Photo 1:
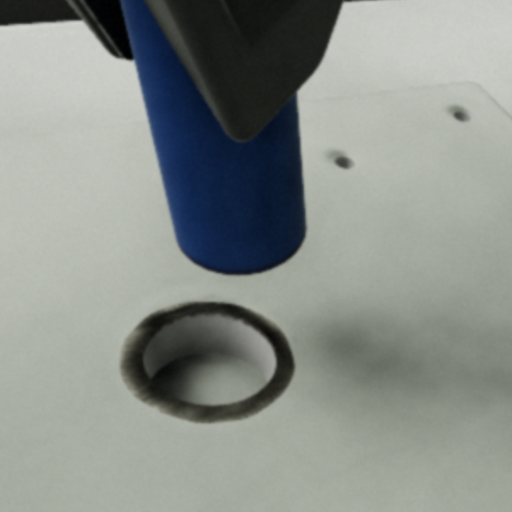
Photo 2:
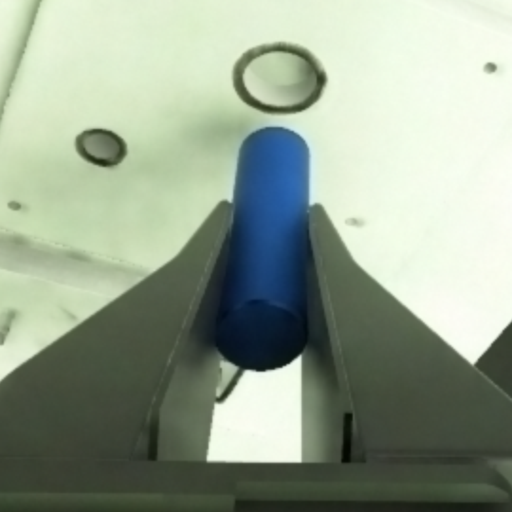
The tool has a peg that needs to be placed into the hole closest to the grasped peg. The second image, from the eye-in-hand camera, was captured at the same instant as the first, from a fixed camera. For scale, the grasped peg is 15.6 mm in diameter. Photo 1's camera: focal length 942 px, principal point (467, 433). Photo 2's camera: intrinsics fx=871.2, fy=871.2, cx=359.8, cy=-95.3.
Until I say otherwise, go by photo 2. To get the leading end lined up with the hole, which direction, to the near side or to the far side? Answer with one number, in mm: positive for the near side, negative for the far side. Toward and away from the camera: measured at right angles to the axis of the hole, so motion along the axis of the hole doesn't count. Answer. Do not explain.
4.8

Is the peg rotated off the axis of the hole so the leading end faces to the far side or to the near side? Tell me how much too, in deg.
far side, 10°

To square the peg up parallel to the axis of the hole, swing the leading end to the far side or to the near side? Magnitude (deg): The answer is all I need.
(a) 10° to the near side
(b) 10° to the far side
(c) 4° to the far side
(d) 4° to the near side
a

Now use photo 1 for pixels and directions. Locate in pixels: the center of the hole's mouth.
(210, 357)

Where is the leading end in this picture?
(241, 230)

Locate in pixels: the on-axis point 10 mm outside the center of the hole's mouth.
(211, 301)

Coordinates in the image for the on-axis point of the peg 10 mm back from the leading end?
(232, 166)

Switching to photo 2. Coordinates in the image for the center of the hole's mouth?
(279, 80)

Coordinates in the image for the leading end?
(274, 155)

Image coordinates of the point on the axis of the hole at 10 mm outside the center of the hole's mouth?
(277, 110)

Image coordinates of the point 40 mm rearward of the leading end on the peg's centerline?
(264, 295)

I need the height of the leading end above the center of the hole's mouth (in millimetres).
18.9 mm

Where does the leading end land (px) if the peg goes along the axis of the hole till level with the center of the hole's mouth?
(279, 95)

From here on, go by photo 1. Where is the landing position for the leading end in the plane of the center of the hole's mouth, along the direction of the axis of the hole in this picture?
(237, 340)
